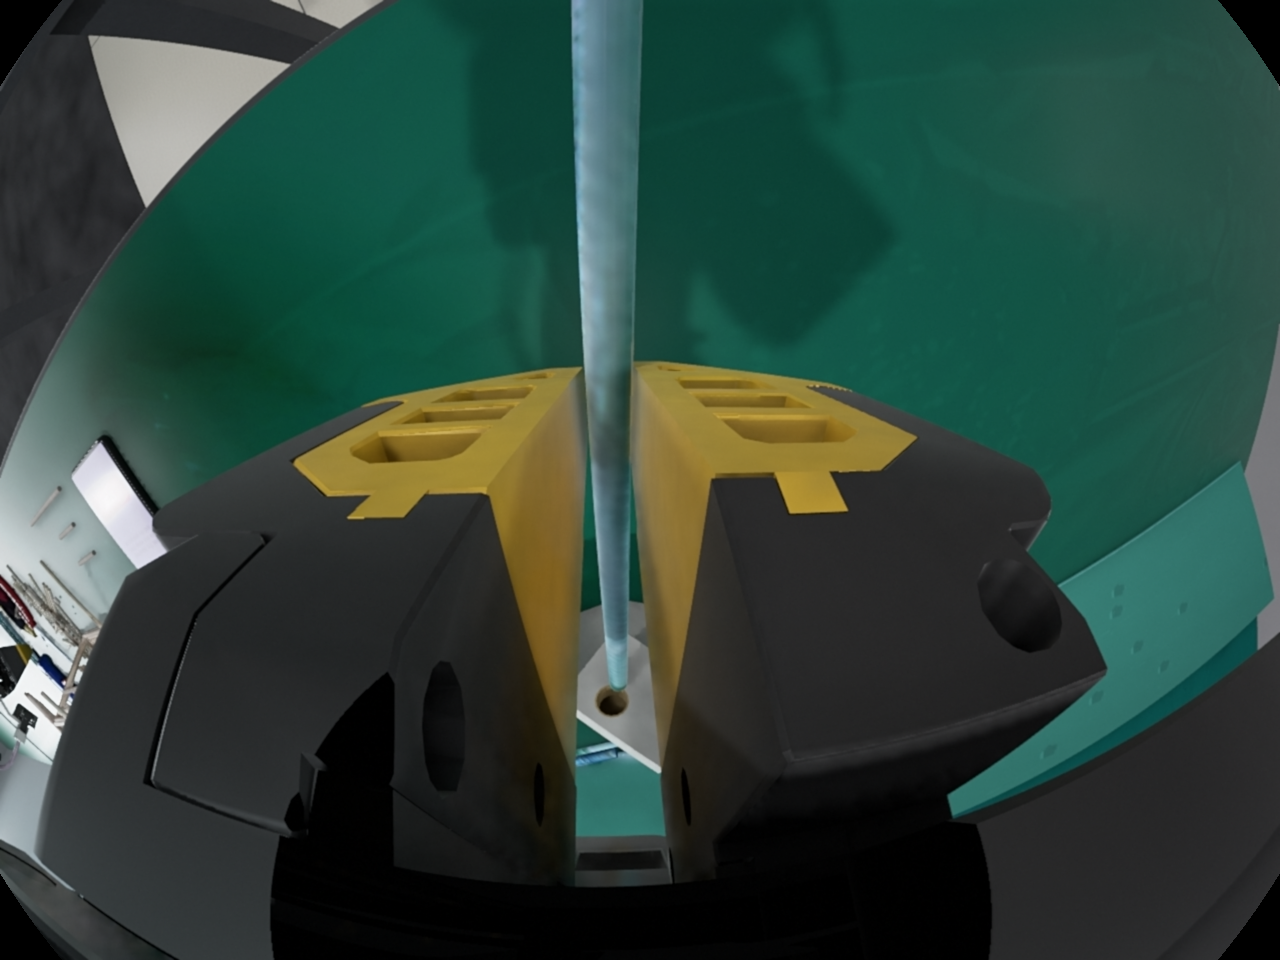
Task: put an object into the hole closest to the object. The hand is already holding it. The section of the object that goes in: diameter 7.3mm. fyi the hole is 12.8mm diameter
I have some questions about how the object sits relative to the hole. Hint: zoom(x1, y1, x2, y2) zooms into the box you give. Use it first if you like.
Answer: zoom(540, 620, 660, 740)
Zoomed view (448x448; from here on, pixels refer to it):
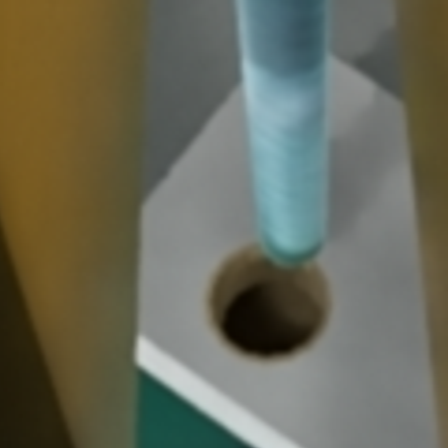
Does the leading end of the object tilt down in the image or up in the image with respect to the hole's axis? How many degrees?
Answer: down, 4°
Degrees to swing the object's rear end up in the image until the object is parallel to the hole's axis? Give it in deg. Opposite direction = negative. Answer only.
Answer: -4
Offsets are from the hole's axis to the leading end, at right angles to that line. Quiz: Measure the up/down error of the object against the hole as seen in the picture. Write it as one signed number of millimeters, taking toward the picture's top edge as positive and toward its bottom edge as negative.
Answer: +7.2 mm
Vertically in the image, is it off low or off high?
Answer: High
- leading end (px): (292,234)
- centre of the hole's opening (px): (268,302)
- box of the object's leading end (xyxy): [259, 203, 325, 266]
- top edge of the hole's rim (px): (269,247)
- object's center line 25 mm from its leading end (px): (289,165)
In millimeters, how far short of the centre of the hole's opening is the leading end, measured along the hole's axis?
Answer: Hard to tell when looking along the axis: probably 0 to 6 mm. A side view would help.
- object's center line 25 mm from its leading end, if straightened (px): (287,183)
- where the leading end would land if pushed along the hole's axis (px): (293,241)
